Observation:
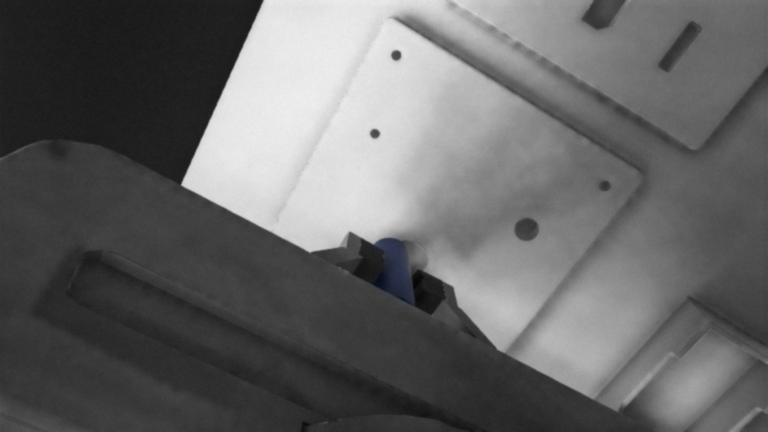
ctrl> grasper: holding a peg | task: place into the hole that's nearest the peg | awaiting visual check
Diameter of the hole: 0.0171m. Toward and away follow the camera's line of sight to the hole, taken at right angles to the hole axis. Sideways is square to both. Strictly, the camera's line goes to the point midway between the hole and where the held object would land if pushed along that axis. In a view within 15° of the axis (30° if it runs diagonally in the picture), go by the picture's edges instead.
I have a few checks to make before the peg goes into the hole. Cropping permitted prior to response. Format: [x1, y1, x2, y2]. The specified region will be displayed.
[320, 160, 470, 310]
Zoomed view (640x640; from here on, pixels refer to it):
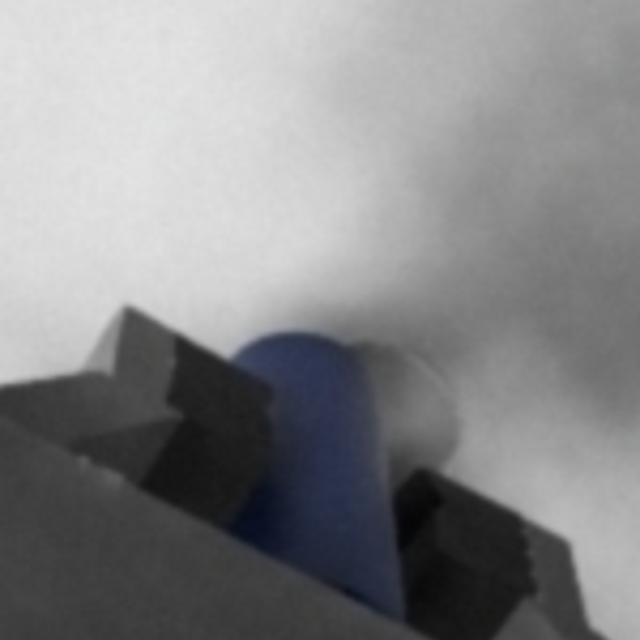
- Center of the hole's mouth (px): [370, 429]
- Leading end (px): [294, 408]
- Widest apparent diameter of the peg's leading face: 170 px
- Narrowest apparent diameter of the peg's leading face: 154 px
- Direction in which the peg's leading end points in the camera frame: [0.00, -0.34, 0.94]
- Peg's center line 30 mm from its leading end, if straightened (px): [224, 527]
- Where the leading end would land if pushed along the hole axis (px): [298, 401]
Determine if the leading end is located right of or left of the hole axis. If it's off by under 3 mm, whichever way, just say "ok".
Left
